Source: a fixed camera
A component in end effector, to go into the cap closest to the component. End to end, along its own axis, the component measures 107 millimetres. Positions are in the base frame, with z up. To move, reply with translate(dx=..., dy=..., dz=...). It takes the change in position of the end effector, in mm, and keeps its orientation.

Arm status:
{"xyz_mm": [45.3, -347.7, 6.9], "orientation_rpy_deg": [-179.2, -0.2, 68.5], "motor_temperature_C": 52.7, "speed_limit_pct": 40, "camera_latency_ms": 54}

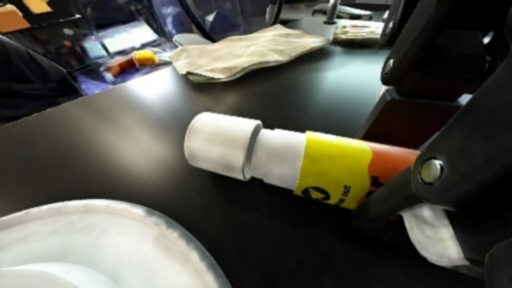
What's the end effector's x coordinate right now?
45.3
